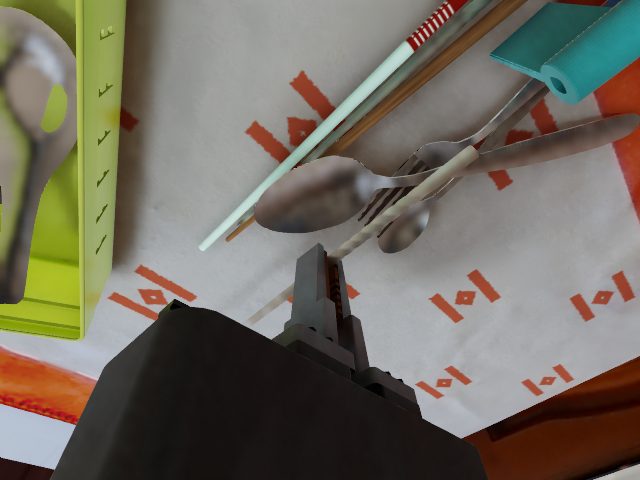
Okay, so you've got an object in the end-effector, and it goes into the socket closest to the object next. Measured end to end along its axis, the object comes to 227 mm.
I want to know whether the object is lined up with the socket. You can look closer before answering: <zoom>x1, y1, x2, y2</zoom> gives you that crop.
<zoom>410, 0, 640, 230</zoom>
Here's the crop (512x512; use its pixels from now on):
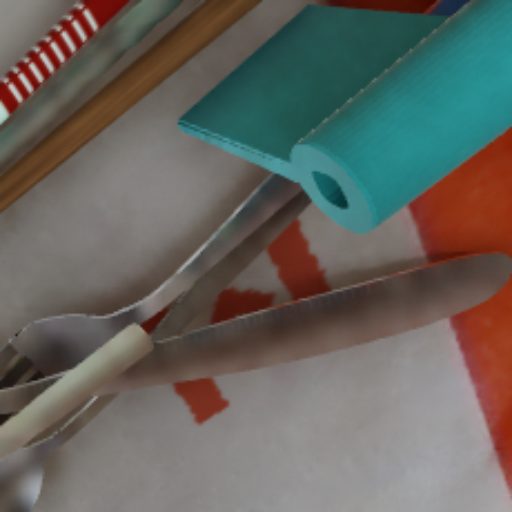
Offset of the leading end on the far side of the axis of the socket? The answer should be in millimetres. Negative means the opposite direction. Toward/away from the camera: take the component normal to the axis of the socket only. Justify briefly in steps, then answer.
Leading end at (145, 333), socket at (330, 189)
Gap along the axis ≈ 33.1 mm
Pushed straight in, it lands at (321, 196)
Its miss has a component of 11.3 px farther from the camera
Scale that way ≈ 2.34 px/mm
Offset = 11.3 / 2.34 = 4.8 mm
Final answer: 4.8
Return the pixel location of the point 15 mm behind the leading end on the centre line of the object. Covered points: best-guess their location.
(75, 387)
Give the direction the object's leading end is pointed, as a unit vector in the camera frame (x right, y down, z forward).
[0.72, -0.58, -0.37]
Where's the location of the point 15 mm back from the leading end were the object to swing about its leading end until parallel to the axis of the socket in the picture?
(75, 388)
